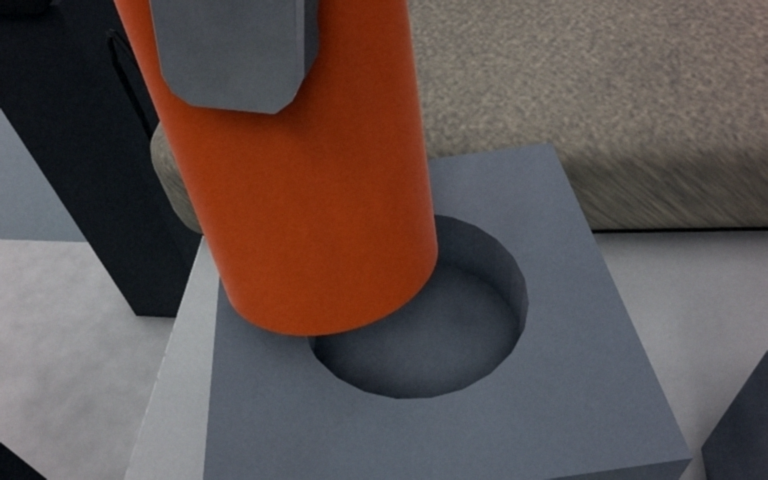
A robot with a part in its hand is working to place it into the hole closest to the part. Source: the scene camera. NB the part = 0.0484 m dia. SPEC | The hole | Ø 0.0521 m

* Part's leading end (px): [332, 261]
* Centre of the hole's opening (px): [412, 295]
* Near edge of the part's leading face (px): [337, 335]
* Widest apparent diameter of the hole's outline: 229 px
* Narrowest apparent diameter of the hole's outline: 184 px
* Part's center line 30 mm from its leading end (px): [302, 144]
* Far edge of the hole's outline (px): [395, 214]
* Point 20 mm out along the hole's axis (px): [407, 237]
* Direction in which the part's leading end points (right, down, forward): [0.15, 0.80, 0.58]
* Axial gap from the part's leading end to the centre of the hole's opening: 8.3 mm
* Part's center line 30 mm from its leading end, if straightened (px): [309, 162]
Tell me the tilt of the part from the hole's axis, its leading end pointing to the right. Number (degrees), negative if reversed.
2
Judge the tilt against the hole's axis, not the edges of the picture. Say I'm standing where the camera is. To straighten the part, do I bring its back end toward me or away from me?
Toward
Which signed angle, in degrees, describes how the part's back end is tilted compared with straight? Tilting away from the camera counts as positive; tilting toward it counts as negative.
+13°
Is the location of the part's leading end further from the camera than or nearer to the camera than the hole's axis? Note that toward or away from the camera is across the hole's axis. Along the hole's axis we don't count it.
Further
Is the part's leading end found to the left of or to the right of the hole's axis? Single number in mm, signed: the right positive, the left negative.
-16.9
